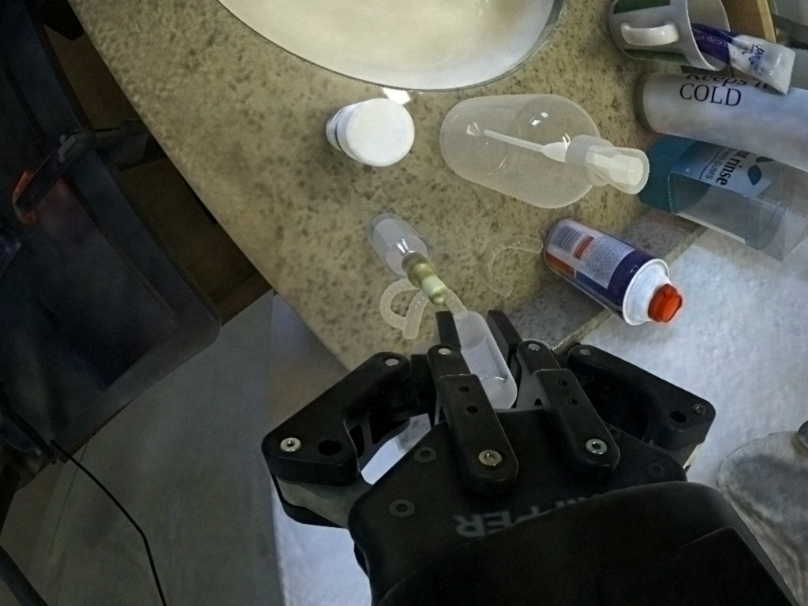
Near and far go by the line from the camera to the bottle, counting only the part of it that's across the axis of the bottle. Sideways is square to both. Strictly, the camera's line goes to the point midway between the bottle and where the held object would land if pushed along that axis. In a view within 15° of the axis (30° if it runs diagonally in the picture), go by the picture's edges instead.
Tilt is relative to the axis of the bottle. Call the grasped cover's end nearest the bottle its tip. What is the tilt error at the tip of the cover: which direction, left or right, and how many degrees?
Right, 8°
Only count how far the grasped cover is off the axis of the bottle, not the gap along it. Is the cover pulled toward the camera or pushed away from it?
pushed
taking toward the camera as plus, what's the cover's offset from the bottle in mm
-1 mm
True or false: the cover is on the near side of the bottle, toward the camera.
False
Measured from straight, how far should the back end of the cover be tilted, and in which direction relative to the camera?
14°, away from the camera
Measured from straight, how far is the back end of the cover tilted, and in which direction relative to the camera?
14°, toward the camera
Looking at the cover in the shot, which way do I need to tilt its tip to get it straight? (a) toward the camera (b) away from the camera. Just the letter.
a
